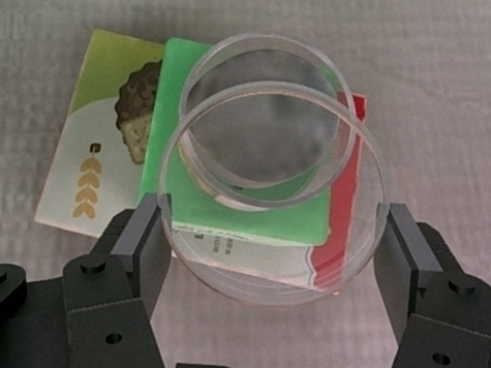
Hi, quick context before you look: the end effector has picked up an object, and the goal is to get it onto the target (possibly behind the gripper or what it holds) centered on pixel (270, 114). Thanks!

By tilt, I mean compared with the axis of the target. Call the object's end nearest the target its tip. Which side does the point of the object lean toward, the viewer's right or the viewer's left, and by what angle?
The viewer's right, 10°

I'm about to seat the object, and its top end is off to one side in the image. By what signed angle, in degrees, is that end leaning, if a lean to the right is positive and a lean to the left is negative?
-10°

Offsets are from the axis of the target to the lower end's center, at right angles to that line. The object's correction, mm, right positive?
4.3 mm

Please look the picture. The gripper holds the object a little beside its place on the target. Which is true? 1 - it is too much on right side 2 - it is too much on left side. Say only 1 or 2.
2

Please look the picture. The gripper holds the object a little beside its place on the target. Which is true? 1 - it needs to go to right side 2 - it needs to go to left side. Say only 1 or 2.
1

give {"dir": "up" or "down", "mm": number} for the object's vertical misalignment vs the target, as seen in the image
{"dir": "down", "mm": 25.1}

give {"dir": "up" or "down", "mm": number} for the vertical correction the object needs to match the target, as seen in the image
{"dir": "up", "mm": 25.1}

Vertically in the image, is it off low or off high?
Low

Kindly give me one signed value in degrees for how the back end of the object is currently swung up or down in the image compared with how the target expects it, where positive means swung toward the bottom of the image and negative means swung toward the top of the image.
-17°

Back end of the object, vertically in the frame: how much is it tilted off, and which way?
17°, up

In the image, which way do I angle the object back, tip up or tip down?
Tip up
